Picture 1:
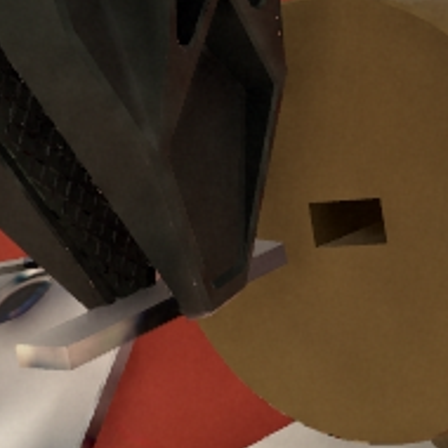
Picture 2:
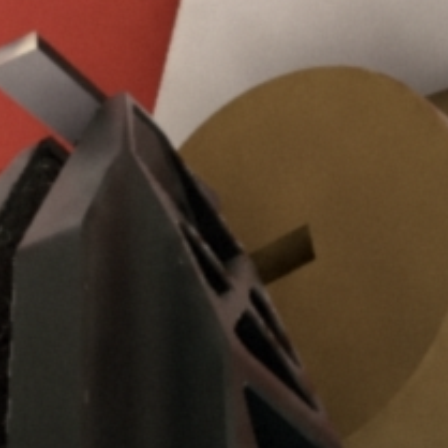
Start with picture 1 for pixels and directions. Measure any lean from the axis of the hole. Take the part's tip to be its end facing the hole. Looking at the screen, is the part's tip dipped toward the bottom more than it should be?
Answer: No

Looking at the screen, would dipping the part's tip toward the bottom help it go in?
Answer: Yes

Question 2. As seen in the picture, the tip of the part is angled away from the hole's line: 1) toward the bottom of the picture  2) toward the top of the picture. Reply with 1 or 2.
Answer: 2

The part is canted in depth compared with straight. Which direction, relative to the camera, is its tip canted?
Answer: Toward the camera

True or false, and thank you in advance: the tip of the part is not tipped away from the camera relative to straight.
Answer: True

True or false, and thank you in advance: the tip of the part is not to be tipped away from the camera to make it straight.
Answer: False
